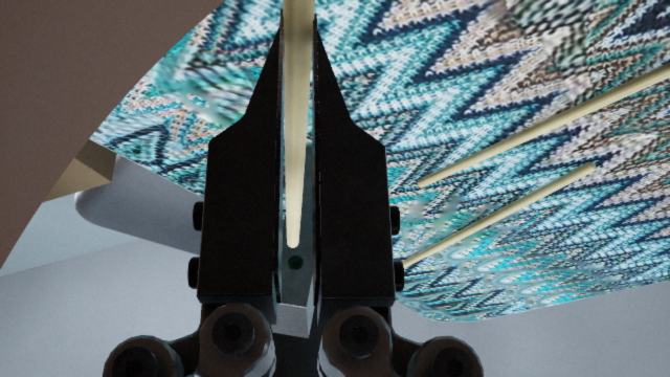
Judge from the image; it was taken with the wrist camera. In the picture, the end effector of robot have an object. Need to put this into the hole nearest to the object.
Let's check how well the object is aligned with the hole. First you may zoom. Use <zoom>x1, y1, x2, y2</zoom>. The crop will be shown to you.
<zoom>250, 190, 360, 300</zoom>
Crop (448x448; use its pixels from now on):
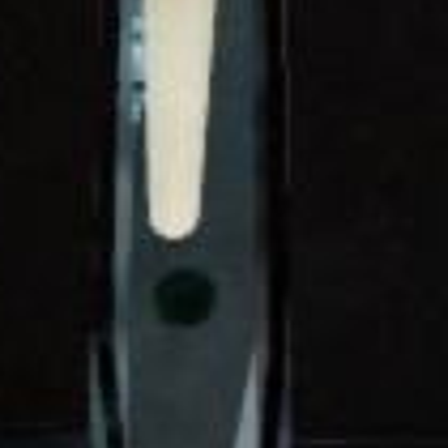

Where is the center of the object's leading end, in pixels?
[173, 216]

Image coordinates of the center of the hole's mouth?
[184, 297]

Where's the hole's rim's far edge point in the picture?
[181, 268]

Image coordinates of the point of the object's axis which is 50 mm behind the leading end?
[176, 99]

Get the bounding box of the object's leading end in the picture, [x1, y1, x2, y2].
[149, 192, 198, 240]

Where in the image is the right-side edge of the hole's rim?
[216, 293]

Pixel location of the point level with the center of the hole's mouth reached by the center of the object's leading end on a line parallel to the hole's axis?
[183, 311]

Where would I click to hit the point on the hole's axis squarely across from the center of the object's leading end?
[174, 200]

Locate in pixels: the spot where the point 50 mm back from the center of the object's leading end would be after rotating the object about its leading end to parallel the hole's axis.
[152, 11]

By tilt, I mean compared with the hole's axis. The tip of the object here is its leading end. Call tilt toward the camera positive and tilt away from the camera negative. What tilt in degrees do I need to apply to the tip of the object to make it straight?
+12°

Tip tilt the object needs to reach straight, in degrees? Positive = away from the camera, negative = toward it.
-12°

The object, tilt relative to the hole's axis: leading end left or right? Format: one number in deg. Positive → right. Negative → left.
-2

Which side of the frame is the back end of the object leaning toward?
Right

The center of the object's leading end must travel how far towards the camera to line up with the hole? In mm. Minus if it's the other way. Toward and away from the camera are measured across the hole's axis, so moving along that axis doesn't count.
-2.1

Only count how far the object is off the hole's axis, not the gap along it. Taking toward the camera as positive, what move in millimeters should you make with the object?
-2.1 mm
